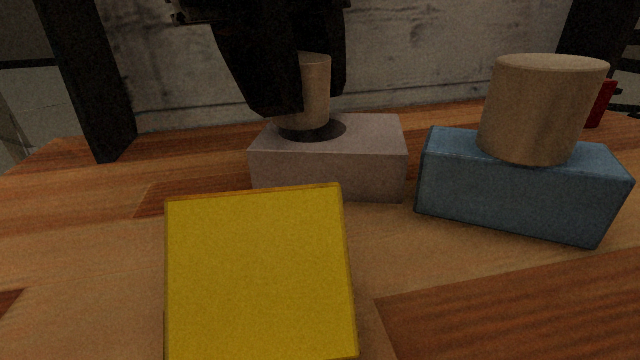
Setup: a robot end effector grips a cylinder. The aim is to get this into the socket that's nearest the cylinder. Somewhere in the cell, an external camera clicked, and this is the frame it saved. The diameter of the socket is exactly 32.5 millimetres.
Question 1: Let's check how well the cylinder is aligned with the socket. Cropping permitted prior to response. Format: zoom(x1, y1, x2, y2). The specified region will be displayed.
zoom(230, 10, 370, 150)
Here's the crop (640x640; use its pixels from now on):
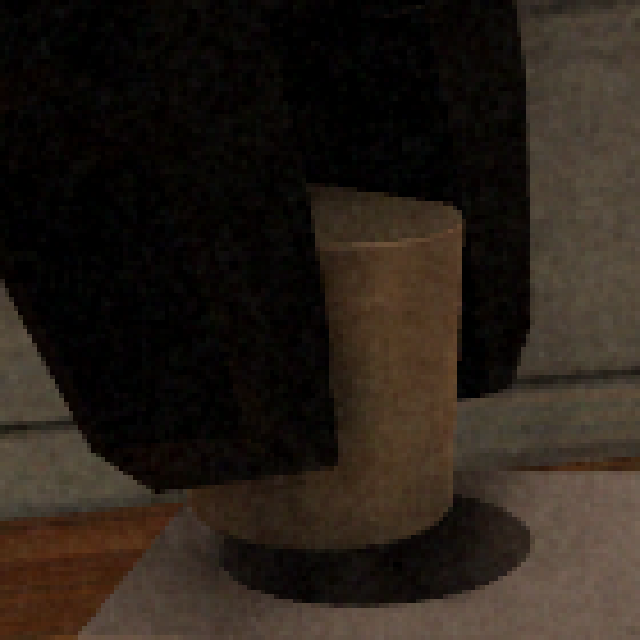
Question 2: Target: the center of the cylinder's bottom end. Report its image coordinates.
(320, 499)
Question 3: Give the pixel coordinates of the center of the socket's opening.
(375, 542)
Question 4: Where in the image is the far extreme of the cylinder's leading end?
(320, 453)
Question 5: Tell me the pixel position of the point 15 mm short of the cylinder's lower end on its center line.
(318, 360)
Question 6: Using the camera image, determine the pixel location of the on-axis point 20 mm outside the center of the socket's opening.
(365, 347)
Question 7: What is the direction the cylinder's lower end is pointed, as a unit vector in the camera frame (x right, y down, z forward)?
[-0.02, 0.84, 0.55]
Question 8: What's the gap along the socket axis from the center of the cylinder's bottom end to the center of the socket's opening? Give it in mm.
2 mm
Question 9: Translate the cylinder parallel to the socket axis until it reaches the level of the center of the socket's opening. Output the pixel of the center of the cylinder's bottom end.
(322, 519)
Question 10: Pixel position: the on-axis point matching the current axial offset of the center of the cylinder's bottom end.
(374, 522)
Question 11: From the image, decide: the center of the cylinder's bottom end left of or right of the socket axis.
Left
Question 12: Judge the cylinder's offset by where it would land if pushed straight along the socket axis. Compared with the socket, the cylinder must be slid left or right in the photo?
Right
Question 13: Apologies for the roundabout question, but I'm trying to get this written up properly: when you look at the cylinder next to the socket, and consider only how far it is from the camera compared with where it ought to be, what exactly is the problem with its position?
It's too far from the camera
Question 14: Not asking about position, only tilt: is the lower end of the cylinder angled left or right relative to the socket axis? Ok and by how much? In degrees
3 degrees left
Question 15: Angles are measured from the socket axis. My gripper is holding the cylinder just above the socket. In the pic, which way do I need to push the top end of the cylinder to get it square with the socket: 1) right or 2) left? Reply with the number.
2
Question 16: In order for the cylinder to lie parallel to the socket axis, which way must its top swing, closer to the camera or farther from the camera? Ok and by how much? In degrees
2 degrees farther
